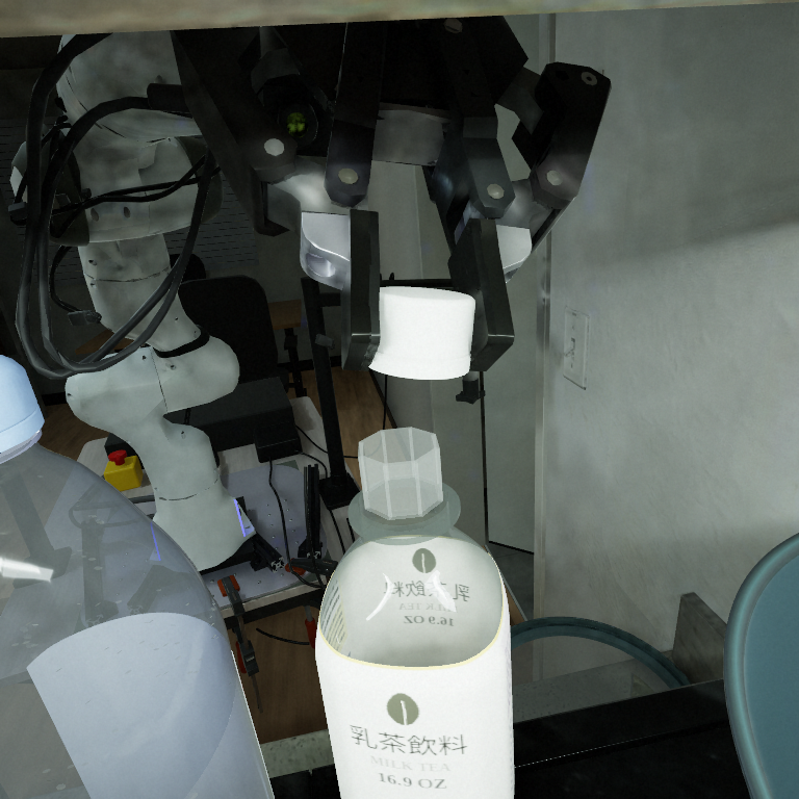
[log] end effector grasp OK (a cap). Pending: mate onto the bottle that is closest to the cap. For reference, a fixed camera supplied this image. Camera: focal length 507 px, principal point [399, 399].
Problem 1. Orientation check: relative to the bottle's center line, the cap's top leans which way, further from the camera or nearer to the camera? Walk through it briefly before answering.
Leading end at [416, 365]
10 mm back along its center line: [419, 329]
If it were straight, that would be at [414, 330]
The difference has a component of 0.6 px further from the camera
At about 0.95 px/mm, that's 0.6 / 0.95 = 0.6 mm
Its top leans asin(0.6 / 10) = 3° that way, so its leading end points nearer to the camera
Final answer: further

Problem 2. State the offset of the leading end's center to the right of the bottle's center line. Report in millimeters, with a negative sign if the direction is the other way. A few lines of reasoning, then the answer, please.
Leading end at [416, 365], bottle at [397, 444]
Gap along the axis ≈ 20.2 mm
Pushed straight on, it lands at [421, 430]
Its miss has a component of 25.0 px to the right
Scale that way ≈ 3.49 px/mm
Offset = 25.0 / 3.49 = 7.2 mm
Final answer: 7.2

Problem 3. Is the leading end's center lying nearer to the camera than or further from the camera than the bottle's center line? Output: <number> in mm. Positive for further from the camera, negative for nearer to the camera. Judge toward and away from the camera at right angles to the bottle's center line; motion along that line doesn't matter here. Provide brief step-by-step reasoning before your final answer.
Leading end at [416, 365], bottle at [397, 444]
Gap along the axis ≈ 20.2 mm
Pushed straight on, it lands at [421, 430]
Its miss has a component of 12.5 px further from the camera
Scale that way ≈ 1.57 px/mm
Offset = 12.5 / 1.57 = 8.0 mm
Final answer: 8.0

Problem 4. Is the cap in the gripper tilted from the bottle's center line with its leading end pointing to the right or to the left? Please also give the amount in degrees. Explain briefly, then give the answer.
Leading end at [416, 365]
10 mm back along its center line: [419, 329]
If it were straight, that would be at [414, 330]
The difference has a component of 5.8 px to the right
At about 3.68 px/mm, that's 5.8 / 3.68 = 1.6 mm
Its top leans asin(1.6 / 10) = 9° that way, so its leading end points to the left
Final answer: 9° left

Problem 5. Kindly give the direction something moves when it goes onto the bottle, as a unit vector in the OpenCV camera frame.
[0.08, 0.92, 0.38]

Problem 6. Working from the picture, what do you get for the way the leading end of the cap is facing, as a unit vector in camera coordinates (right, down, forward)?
[-0.07, 0.95, 0.31]

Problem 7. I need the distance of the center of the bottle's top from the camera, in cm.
14.2 cm

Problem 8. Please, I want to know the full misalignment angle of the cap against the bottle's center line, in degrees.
10
